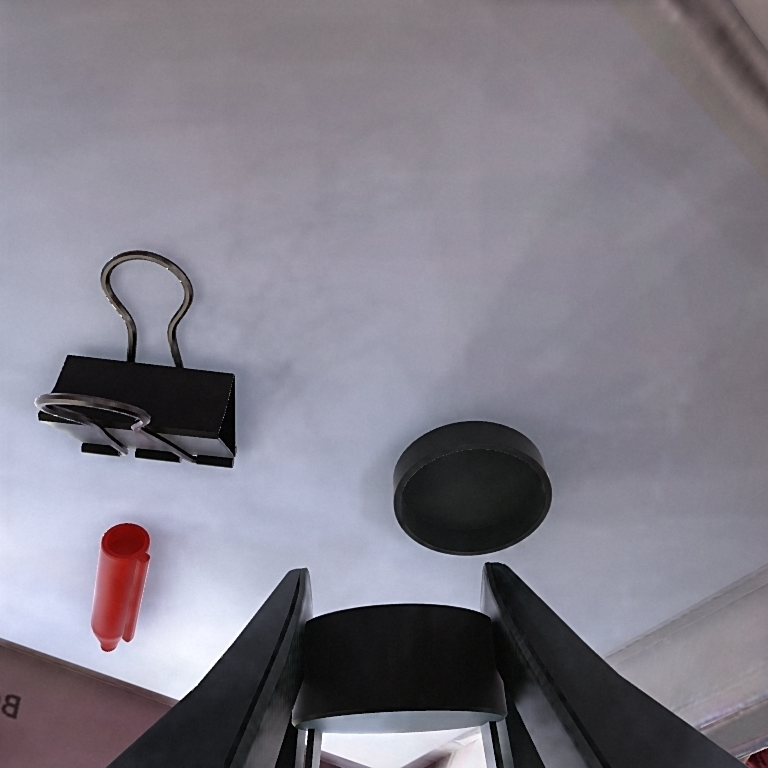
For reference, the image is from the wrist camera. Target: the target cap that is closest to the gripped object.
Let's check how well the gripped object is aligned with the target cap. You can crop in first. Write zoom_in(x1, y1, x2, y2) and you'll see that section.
zoom_in(140, 308, 600, 768)
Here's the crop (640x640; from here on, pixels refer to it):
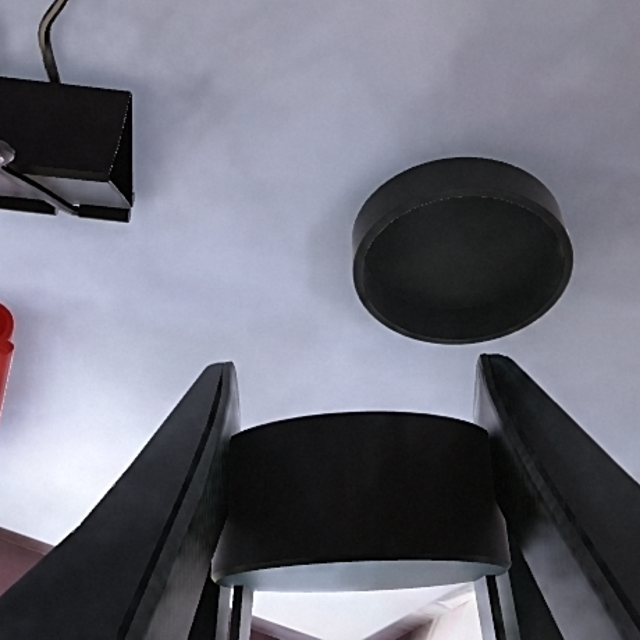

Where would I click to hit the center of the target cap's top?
[462, 274]

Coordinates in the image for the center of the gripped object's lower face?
[355, 447]

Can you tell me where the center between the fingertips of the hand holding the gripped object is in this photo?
[352, 404]

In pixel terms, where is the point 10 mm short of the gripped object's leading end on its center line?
[360, 546]

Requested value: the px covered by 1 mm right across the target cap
7.1

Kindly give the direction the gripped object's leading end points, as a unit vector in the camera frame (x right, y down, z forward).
[-0.03, -0.81, 0.59]

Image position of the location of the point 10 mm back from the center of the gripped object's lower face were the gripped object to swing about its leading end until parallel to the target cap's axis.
[357, 535]

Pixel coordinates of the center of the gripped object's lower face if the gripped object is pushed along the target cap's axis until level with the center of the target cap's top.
[353, 277]

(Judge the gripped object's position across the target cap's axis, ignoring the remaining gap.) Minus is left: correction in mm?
15.5 mm

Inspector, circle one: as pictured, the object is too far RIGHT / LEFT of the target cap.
Left

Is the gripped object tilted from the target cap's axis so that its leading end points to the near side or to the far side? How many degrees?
Near side, 20 degrees

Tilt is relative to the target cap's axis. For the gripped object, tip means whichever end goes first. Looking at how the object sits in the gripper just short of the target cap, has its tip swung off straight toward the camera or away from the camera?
Its tip has swung 20° toward the camera.
